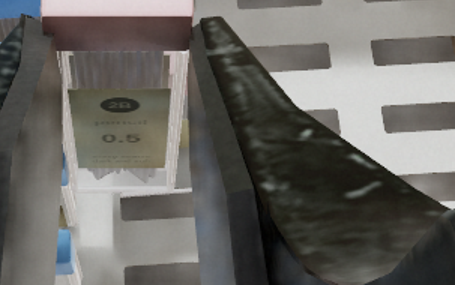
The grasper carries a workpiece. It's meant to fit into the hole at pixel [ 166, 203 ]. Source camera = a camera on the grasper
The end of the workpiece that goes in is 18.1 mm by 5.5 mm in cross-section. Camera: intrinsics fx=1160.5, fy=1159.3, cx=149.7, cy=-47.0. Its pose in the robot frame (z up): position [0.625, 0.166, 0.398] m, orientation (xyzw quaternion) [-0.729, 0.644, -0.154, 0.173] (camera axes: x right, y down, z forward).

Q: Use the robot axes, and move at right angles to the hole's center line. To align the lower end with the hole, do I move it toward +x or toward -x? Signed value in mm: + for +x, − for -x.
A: 1

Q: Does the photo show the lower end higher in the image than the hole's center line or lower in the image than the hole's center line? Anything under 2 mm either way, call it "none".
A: none

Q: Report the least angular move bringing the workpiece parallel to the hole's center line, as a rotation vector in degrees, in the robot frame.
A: [0, -1, 0]

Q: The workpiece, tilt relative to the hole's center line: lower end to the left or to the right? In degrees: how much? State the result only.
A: 1 degree left

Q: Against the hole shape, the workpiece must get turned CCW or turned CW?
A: CCW

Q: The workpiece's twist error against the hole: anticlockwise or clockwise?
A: The twist error is clockwise.

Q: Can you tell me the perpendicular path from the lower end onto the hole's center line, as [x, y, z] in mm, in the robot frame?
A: [1.4, -7.9, 0.0]

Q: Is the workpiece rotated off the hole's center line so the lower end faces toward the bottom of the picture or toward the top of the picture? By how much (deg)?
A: 1 degree down

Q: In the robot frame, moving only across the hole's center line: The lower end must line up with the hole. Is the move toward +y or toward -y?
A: -y

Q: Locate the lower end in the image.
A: [122, 178]

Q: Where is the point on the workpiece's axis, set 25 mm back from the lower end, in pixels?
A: [121, 131]

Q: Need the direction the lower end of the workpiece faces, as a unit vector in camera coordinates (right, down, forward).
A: [-0.01, 0.47, 0.88]

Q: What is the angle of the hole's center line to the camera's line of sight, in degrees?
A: 15

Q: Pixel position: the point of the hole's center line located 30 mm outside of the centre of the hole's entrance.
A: [169, 157]

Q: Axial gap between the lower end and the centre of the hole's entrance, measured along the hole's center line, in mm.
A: Can't tell exactly from nearly end-on: roughly 0 to 23 mm. A side view would help.

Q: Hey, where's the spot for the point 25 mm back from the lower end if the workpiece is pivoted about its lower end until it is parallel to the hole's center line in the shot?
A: [119, 134]

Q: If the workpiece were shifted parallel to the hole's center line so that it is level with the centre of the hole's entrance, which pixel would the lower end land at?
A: [124, 205]
